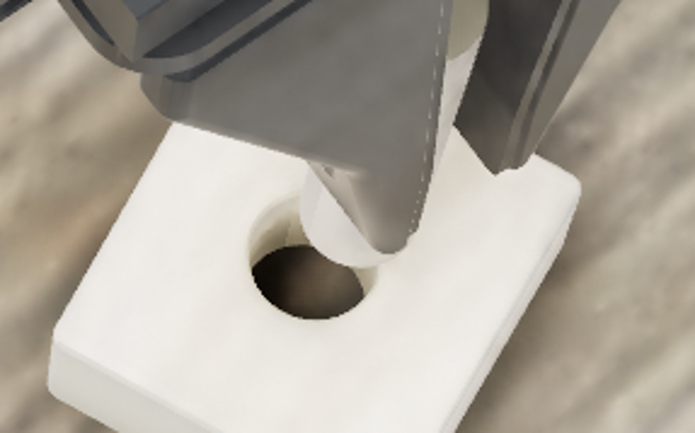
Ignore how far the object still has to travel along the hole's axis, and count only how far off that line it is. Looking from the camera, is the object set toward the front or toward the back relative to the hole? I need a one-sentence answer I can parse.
It is set toward the back.
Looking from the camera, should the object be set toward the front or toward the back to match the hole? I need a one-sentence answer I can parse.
It should be set toward the front.
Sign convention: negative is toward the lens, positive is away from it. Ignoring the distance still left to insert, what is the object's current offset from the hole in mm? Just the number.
1.5
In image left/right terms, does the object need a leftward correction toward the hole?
Yes
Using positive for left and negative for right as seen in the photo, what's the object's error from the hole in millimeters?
-2.4 mm
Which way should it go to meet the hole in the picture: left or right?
Left
